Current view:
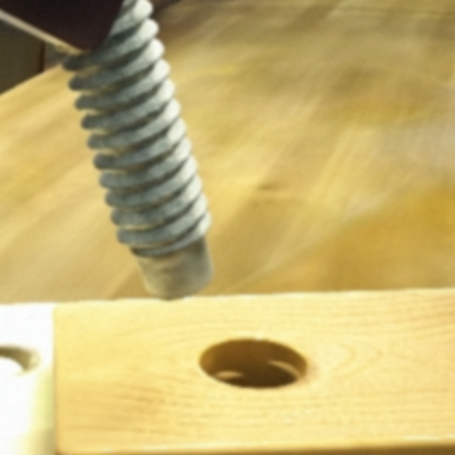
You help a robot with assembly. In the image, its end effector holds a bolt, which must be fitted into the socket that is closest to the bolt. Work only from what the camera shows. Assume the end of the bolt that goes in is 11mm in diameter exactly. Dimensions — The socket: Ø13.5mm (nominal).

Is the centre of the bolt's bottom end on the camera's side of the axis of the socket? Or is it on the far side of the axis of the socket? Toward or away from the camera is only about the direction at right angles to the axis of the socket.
Camera's side

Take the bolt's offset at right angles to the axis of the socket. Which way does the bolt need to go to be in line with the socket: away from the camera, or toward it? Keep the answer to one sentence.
It needs to go away from the camera.

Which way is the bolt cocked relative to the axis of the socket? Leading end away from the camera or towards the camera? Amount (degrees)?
Away, 7°

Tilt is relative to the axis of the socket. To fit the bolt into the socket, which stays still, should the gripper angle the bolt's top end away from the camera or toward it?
Angle the top end 7 degrees away from the camera.

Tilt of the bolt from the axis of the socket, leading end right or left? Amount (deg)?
Right, 15°
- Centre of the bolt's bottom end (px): [181, 283]
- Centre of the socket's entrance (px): [253, 361]
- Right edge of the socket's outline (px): [308, 363]
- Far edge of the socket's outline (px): [251, 336]
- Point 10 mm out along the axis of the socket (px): [255, 287]
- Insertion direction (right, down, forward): [0.01, 0.97, 0.26]
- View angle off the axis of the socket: 63°
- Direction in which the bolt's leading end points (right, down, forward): [0.28, 0.90, 0.33]
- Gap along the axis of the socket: 1.25 cm
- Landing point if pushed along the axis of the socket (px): [180, 377]
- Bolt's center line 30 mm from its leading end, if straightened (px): [183, 37]
